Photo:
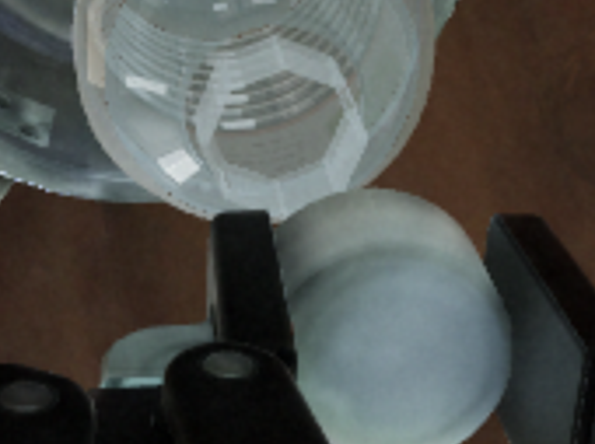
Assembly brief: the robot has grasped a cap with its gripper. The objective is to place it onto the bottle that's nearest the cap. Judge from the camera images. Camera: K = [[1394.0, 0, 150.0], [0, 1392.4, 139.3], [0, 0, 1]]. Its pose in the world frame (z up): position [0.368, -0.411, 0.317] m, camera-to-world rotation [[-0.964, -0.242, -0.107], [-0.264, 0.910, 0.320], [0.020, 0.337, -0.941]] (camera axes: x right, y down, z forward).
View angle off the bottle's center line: 21 degrees
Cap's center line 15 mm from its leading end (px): [385, 356]
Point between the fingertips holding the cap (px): [364, 281]
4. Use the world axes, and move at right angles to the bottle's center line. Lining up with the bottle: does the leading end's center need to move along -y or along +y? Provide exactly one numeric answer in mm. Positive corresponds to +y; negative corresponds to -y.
-6.7
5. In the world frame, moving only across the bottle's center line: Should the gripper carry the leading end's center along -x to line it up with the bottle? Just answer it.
No
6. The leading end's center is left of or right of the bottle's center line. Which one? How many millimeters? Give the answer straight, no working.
Right, 3.2 mm
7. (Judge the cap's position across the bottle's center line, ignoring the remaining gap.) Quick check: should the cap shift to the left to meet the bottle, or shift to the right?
It should shift to the left.
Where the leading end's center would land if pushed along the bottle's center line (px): [326, 197]
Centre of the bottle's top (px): [283, 141]
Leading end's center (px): [363, 297]
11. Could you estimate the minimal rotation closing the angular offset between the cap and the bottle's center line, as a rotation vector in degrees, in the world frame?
[0, 0, 0]
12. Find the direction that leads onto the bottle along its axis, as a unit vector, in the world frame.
[0.00, 0.00, -1.00]
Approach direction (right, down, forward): [-0.02, -0.34, 0.94]
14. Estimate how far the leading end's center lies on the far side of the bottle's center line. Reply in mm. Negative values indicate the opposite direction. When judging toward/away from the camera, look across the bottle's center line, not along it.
10.5
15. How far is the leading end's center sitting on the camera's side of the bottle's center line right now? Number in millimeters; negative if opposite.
-10.5
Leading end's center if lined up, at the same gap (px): [313, 233]
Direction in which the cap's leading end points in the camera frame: [-0.02, -0.34, 0.94]
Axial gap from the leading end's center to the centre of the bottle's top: 33.5 mm
